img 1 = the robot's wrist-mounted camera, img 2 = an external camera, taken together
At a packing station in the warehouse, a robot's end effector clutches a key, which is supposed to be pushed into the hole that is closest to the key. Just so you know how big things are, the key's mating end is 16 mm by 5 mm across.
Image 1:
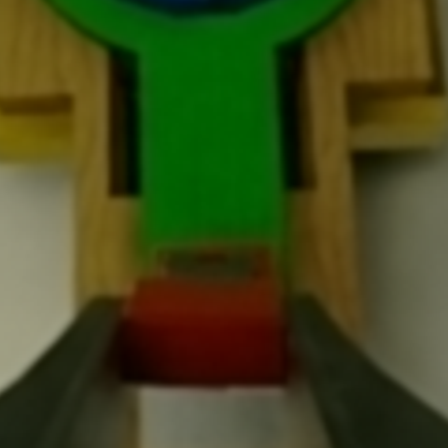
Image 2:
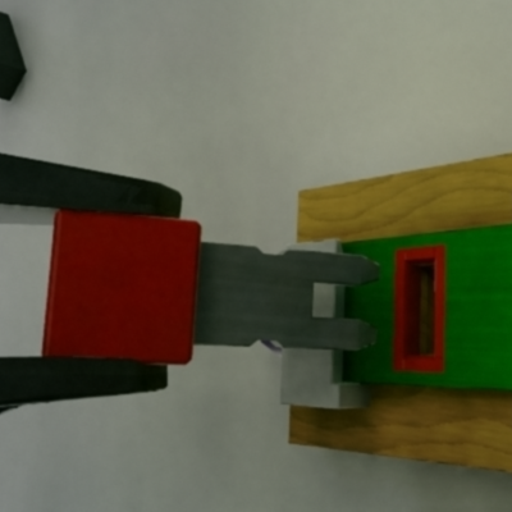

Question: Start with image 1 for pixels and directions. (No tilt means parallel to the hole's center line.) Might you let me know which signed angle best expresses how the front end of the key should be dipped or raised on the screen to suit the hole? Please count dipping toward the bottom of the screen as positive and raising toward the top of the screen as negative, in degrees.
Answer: +25°
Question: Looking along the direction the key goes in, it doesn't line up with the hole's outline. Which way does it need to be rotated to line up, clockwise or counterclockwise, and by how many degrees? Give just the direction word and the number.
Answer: counterclockwise 3
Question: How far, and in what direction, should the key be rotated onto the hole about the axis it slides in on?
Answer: 3 degrees counterclockwise
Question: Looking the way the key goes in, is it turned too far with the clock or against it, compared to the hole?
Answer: With it
